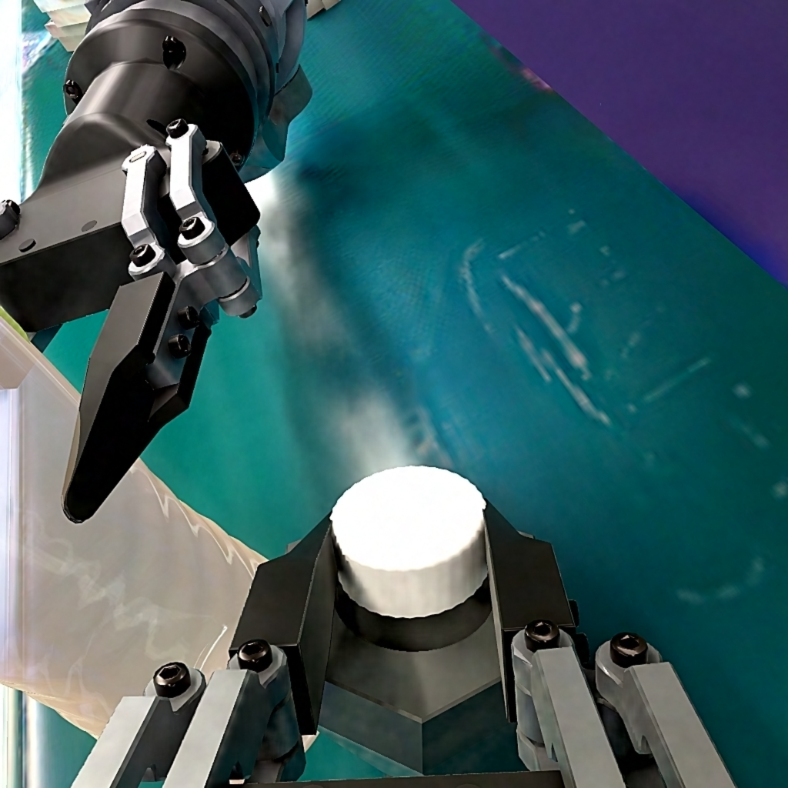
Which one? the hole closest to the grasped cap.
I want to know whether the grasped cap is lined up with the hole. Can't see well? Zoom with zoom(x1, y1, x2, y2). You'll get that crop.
zoom(260, 450, 560, 750)
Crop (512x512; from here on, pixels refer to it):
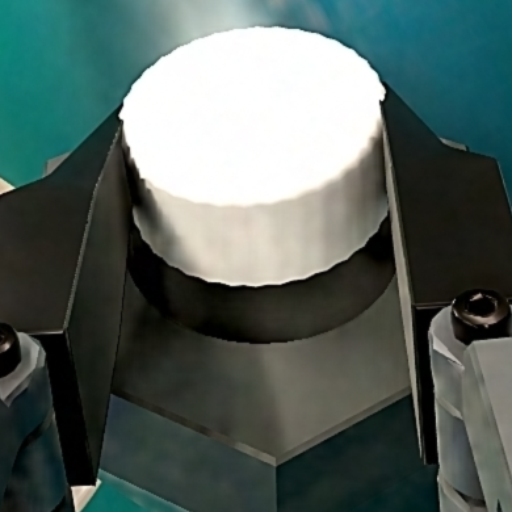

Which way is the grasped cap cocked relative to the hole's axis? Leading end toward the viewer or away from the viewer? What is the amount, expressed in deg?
away, 1.7°

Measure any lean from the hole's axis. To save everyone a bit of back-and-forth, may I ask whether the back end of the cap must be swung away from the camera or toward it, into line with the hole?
Away

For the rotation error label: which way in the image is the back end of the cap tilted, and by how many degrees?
Left, 4.7°

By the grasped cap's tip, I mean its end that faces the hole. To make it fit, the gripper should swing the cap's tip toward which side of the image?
Left

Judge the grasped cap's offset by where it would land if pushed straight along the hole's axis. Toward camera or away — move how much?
2 mm toward the camera.

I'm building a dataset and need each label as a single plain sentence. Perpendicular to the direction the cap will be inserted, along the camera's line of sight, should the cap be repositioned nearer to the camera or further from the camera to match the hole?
It should be repositioned nearer to the camera.
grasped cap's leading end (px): (261, 187)
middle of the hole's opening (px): (262, 237)
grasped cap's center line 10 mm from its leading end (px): (254, 133)
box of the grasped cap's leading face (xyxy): [131, 103, 393, 287]
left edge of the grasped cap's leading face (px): (132, 198)
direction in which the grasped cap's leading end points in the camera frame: [0.11, 0.85, 0.51]
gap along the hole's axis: 7 mm
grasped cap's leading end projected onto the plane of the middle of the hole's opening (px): (262, 228)
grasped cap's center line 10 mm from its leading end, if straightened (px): (260, 131)
